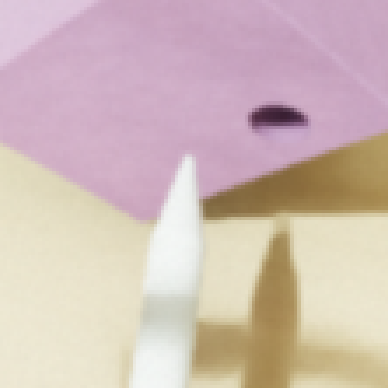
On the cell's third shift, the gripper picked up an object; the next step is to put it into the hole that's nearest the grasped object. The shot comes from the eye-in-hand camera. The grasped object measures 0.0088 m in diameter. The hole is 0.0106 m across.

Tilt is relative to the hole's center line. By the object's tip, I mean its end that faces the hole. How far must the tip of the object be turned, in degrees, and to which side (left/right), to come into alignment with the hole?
4 degrees, right
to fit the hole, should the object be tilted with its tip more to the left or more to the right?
right
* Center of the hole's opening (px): (280, 124)
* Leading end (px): (189, 157)
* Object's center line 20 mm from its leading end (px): (176, 260)
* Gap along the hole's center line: 10 mm
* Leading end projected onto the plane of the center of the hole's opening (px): (200, 110)
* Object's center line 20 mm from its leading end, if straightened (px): (166, 257)
